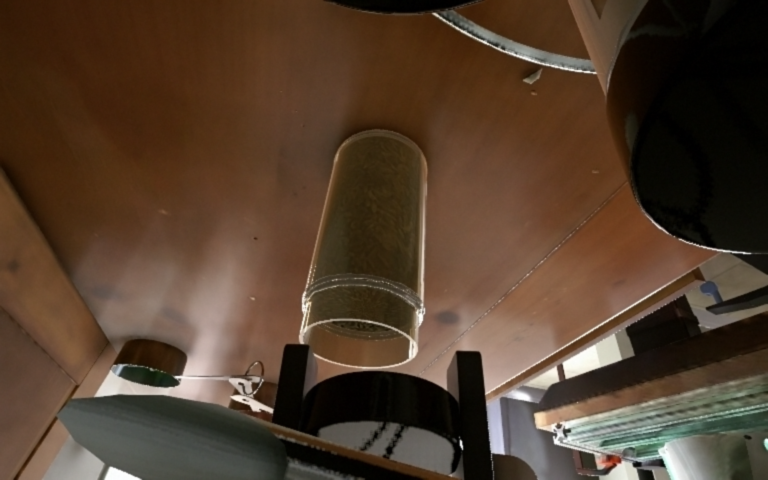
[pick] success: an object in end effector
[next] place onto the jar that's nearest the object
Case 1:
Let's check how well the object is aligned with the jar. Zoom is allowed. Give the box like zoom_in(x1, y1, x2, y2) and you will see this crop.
zoom_in(260, 180, 560, 480)
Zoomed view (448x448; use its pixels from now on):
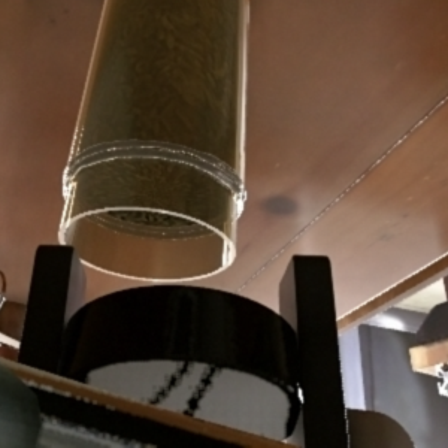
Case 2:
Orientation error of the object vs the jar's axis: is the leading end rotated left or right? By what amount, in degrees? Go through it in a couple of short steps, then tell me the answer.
Leading end at (181, 346)
10 mm back along its center line: (178, 401)
If it were straight, that would be at (176, 404)
The difference has a component of 0.9 px right
At about 5.53 px/mm, that's 0.9 / 5.53 = 0.2 mm
Its rear end leans asin(0.2 / 10) = 1° that way, so its leading end points left
Answer: 1 deg left
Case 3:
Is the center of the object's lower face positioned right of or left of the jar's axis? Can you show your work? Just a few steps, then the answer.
Leading end at (181, 346), jar at (146, 248)
Gap along the axis ≈ 21.8 mm
Pushed straight on, it lands at (190, 240)
Its miss has a component of 42.2 px right
Scale that way ≈ 4.59 px/mm
Offset = 42.2 / 4.59 = 9.2 mm
Answer: right
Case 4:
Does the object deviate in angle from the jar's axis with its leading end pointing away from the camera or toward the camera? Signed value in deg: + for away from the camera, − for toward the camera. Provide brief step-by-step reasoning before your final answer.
Leading end at (181, 346)
10 mm back along its center line: (178, 401)
If it were straight, that would be at (176, 404)
The difference has a component of 2.2 px toward the camera
At about 1.16 px/mm, that's 2.2 / 1.16 = 1.9 mm
Its rear end leans asin(1.9 / 10) = 11° that way, so its leading end points away from the camera
Answer: 11
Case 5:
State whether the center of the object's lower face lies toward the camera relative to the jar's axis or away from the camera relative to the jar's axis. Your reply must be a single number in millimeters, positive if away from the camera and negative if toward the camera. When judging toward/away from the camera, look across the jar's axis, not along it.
-6.7
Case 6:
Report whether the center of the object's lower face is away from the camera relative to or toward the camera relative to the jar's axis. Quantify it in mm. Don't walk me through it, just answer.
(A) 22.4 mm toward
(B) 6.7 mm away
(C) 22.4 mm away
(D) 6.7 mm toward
D
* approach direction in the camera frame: [0.08, -0.79, 0.61]
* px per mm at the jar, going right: 4.5
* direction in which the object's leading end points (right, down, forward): [0.05, -0.66, 0.75]
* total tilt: 11 deg
